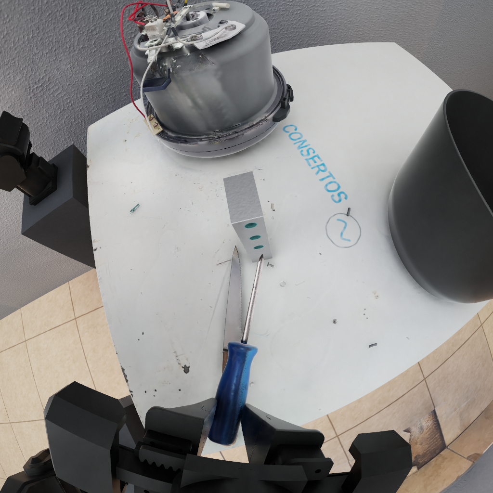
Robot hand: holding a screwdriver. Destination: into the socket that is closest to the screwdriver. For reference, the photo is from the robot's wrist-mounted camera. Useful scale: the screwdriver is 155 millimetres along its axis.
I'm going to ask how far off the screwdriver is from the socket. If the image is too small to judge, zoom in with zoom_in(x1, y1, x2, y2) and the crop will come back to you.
zoom_in(200, 200, 300, 300)
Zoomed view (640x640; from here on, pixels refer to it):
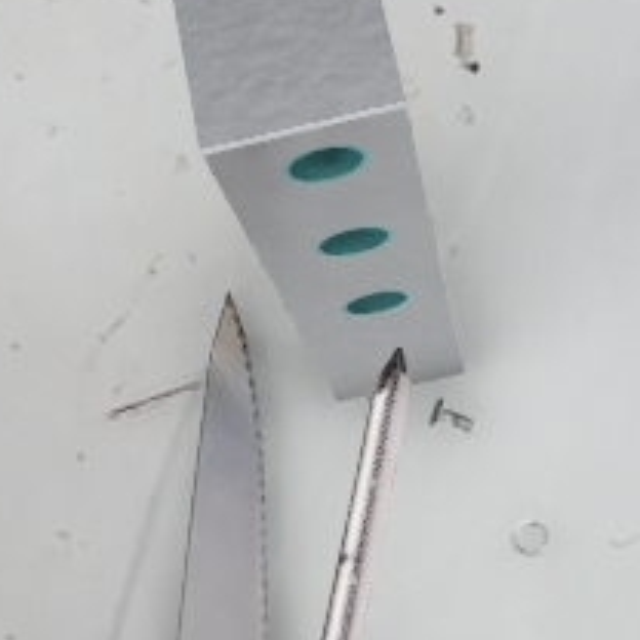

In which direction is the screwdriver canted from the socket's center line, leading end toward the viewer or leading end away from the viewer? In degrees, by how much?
toward, 0.9°

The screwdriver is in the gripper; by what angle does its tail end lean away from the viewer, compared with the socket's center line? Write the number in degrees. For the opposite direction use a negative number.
0.9

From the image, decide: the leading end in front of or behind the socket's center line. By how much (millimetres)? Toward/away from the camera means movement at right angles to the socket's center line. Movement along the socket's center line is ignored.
behind, 0.4 mm

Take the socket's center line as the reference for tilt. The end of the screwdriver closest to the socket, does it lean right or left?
It leans right.

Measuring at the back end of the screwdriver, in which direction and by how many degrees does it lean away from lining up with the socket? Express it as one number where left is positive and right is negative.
+23.0°
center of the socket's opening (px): [354, 241]
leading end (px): [400, 348]
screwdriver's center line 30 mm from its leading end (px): [350, 588]
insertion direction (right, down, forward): [-0.18, -0.93, 0.33]
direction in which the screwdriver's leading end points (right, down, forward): [0.21, -0.94, 0.27]
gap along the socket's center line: 14.8 mm
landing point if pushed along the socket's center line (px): [376, 238]
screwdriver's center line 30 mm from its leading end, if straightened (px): [451, 586]
